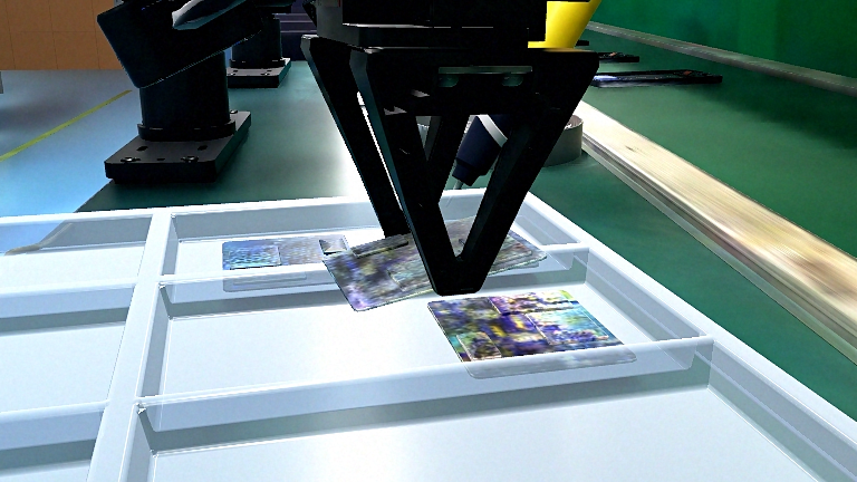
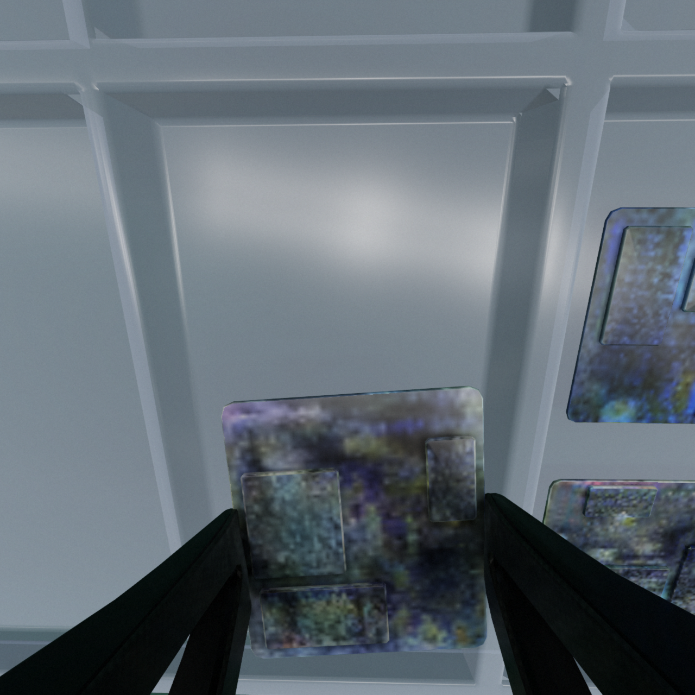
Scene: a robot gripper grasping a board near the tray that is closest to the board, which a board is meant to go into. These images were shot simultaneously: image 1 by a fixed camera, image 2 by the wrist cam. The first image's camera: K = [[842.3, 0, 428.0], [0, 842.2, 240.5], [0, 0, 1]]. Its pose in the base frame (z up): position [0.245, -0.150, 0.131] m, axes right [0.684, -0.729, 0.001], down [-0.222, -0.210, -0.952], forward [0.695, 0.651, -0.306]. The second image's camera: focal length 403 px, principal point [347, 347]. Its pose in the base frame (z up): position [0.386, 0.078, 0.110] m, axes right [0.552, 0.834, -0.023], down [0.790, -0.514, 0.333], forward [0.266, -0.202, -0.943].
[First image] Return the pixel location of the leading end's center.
[428, 259]
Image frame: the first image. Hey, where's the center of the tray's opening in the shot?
[411, 306]
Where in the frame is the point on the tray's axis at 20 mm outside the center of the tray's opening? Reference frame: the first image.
[411, 250]
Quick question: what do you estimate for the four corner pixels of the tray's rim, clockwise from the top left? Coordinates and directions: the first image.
[157, 281], [589, 247], [708, 335], [136, 396]
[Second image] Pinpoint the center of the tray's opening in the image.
[336, 464]
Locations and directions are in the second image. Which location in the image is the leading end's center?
[360, 528]
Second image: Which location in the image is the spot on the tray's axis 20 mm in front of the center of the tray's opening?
[331, 520]
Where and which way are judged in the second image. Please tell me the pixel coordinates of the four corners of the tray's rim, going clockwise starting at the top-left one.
[95, 87], [569, 80], [477, 685], [205, 679]
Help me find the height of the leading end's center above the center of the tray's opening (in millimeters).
14
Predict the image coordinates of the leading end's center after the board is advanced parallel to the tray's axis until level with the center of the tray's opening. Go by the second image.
[359, 488]
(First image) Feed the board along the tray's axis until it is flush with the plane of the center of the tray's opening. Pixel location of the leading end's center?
[428, 297]
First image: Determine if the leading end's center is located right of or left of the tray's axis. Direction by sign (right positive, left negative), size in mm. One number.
+6
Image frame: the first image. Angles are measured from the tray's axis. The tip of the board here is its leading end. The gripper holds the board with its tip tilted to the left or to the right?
The tip is tilted to the right.
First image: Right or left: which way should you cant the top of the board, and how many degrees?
Right, 9.9 degrees
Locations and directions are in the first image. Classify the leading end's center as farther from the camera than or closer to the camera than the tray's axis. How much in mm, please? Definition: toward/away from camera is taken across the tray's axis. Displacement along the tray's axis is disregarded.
8 mm farther
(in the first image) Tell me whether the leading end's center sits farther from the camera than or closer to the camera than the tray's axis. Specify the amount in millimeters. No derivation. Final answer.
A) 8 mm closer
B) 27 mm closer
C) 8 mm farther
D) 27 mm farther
C
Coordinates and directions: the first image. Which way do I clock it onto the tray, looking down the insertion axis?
Clockwise
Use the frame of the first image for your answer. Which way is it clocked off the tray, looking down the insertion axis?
Counterclockwise
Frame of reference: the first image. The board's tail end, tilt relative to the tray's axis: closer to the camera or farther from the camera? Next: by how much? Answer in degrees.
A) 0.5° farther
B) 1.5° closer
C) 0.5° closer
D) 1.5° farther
B
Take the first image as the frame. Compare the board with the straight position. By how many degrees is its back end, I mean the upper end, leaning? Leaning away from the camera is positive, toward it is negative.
-1.5°
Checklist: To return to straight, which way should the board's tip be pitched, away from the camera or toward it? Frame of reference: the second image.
The tip should be pitched 10.0° toward the camera.
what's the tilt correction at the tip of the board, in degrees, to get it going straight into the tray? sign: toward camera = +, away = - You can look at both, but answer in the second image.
+10.0°
